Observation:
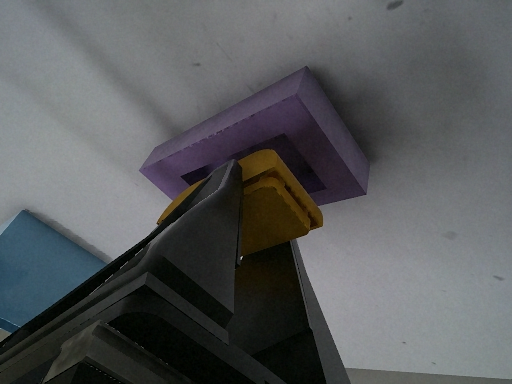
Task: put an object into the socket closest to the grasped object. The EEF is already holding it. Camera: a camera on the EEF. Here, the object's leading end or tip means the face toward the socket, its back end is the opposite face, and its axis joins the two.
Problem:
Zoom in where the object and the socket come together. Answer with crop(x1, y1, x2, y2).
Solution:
crop(110, 20, 420, 330)
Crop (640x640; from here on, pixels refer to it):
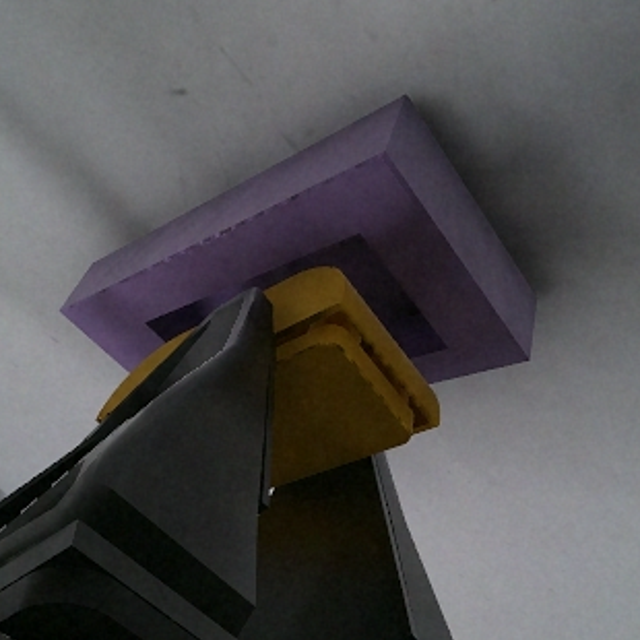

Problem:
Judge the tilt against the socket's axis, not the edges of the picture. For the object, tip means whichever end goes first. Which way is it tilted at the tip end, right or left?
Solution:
left

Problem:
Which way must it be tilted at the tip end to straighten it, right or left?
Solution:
right

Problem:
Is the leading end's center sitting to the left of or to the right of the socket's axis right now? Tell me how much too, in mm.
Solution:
right, 1 mm

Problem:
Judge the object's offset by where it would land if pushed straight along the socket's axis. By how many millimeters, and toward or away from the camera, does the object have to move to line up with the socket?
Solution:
2 mm away from the camera.

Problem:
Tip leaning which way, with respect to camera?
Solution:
Away from the camera.

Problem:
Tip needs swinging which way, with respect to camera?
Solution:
Toward the camera.
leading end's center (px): (277, 360)
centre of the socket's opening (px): (285, 334)
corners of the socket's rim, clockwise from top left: (144, 322), (359, 232), (448, 348), (232, 406)
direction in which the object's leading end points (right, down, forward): [0.20, -0.64, 0.74]
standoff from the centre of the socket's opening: 9 mm
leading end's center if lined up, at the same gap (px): (273, 363)
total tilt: 10°
